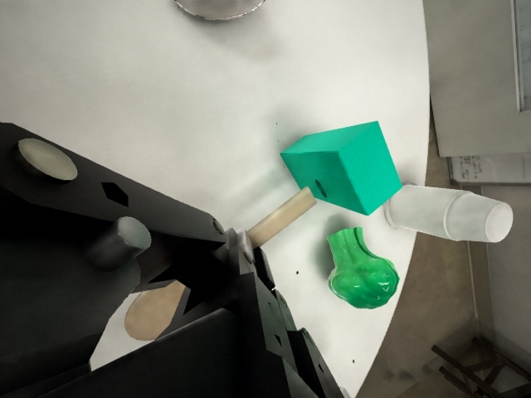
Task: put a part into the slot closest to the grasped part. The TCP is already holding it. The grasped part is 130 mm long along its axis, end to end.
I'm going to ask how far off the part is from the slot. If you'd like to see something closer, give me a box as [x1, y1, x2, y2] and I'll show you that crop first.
[250, 150, 350, 250]
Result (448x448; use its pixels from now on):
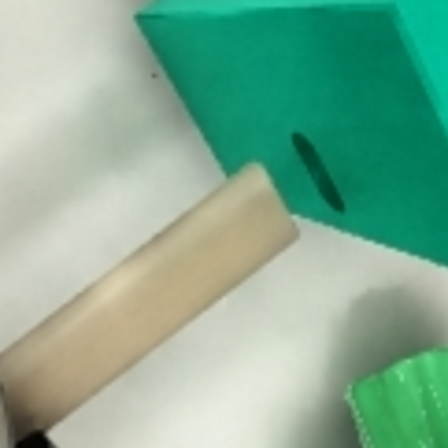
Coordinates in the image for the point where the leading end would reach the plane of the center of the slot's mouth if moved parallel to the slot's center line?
[314, 170]
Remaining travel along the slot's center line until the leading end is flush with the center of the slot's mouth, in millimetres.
7 mm
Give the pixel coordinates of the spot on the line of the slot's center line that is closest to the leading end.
[282, 200]
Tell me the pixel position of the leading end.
[279, 198]
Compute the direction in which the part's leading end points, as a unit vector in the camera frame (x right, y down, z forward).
[0.79, -0.59, 0.15]
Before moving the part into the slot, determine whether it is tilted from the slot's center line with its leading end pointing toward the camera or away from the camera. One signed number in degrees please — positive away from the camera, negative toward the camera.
0
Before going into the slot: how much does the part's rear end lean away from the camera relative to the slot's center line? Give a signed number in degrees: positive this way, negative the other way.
0
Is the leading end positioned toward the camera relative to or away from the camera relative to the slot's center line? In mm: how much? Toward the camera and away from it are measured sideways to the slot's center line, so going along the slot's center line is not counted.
0 mm
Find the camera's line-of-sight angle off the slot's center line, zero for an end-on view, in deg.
68 degrees
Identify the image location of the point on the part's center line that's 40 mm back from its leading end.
[58, 369]
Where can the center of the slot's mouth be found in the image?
[318, 173]
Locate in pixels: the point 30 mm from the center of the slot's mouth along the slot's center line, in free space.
[156, 298]
